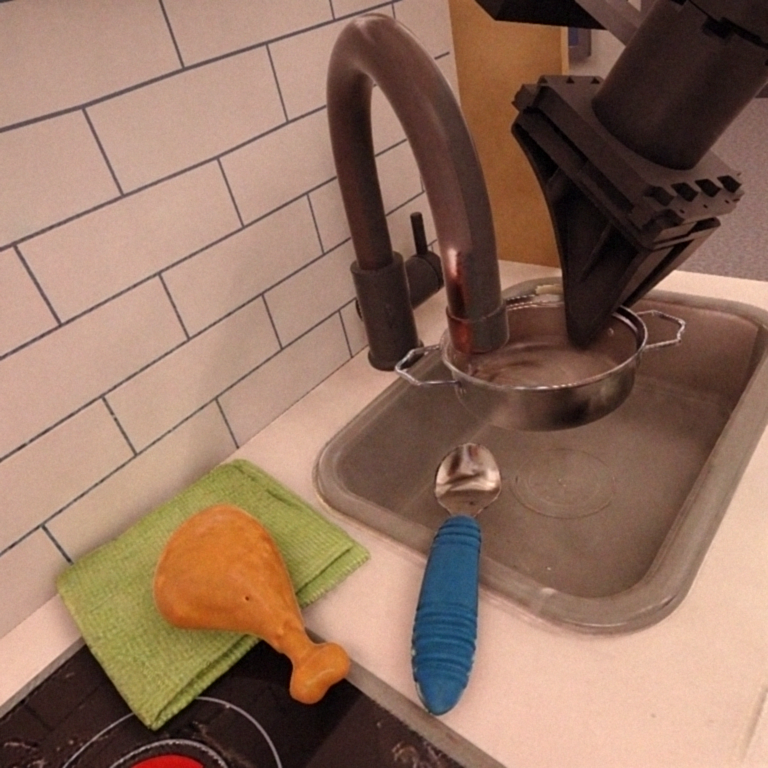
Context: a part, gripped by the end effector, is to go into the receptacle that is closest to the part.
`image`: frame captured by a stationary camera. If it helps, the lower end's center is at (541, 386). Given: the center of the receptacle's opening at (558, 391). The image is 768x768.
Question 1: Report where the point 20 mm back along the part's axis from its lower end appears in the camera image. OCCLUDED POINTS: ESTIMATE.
(539, 353)
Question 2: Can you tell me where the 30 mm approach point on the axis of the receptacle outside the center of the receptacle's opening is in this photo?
(556, 343)
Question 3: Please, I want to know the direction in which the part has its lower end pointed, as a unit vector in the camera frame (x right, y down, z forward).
[0.18, 0.85, 0.50]
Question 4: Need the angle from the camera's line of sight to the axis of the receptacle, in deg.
53
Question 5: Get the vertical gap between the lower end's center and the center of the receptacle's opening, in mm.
3.6
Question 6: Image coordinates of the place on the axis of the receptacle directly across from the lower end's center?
(558, 386)
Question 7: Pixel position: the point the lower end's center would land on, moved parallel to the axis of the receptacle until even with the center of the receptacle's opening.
(542, 392)
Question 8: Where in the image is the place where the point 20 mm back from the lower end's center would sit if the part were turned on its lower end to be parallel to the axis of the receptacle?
(539, 355)
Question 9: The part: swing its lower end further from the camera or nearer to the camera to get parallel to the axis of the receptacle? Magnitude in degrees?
5° further
